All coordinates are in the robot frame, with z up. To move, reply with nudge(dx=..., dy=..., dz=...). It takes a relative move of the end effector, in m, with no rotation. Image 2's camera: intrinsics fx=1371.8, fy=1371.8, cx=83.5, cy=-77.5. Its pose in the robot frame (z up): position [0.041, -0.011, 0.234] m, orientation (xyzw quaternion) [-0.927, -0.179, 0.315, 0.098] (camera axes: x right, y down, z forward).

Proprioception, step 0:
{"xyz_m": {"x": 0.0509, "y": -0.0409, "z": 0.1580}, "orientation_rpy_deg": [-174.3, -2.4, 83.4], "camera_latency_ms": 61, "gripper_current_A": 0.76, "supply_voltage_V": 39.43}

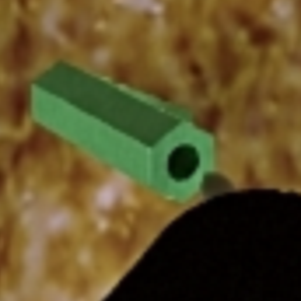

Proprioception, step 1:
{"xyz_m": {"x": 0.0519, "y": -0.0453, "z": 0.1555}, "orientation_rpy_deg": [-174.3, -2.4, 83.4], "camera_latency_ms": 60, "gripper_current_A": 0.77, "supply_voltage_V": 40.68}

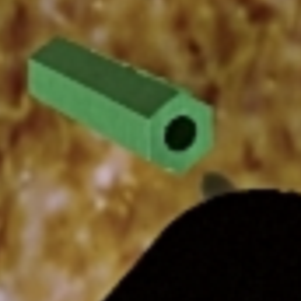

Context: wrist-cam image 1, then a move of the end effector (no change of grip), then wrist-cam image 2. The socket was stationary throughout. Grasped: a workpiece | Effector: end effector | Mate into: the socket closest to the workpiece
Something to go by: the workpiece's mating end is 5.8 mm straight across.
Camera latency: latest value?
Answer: 60 ms

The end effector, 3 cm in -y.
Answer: nudge(dx=0.0000, dy=-0.0300, dz=0.0000)

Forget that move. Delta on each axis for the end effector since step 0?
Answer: {"x": 0.0010, "y": -0.0044, "z": -0.0025}
